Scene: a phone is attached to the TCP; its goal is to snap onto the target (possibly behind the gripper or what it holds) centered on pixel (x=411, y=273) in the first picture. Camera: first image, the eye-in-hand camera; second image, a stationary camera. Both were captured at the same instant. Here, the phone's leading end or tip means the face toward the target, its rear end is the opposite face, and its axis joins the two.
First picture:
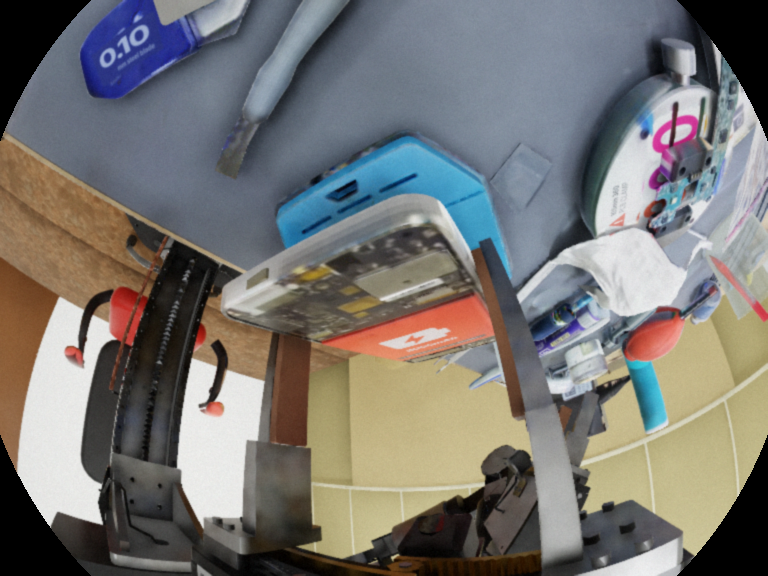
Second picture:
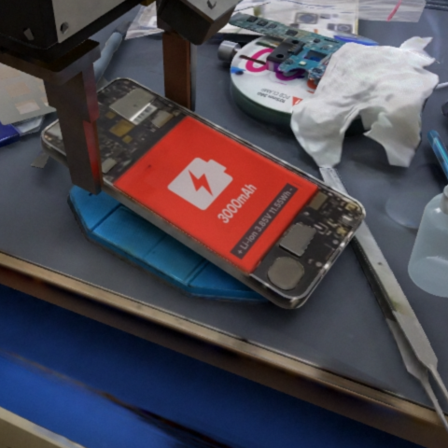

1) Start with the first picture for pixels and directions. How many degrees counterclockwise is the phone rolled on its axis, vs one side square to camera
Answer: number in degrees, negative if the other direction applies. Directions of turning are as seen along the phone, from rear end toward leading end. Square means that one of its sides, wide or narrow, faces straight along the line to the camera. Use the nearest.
19.6
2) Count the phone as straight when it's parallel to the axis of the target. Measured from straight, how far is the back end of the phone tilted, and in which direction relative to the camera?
10.3°, away from the camera
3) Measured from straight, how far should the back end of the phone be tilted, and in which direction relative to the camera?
10.3°, toward the camera
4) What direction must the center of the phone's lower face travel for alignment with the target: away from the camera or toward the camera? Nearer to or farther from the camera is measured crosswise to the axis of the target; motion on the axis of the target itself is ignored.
toward
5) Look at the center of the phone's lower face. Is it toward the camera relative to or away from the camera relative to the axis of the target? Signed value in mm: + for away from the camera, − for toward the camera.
4
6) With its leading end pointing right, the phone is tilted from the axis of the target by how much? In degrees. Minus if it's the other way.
-3.0
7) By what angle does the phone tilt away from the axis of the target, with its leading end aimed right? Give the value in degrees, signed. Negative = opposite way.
-3.0
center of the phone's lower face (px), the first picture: [416, 315]
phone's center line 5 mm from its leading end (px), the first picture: [418, 326]
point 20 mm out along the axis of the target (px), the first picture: [417, 310]
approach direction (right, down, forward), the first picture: [-0.06, -0.82, 0.57]
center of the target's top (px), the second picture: [189, 205]
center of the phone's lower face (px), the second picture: [193, 181]
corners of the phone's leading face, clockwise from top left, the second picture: [34, 147], [120, 81], [366, 218], [293, 318]
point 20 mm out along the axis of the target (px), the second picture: [189, 176]
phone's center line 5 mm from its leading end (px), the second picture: [195, 174]
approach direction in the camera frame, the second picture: [0.11, 0.77, 0.63]
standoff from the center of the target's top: 20 mm
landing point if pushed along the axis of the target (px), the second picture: [193, 210]
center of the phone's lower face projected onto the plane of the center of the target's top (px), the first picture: [411, 279]
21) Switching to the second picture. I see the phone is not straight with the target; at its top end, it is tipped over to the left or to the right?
It is tipped to the right.
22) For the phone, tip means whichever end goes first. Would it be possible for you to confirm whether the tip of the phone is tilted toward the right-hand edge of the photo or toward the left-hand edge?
It is tilted toward the left-hand edge.
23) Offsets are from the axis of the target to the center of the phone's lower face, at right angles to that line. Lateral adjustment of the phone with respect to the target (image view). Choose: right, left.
Left
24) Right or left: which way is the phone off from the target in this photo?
It's off to the right.
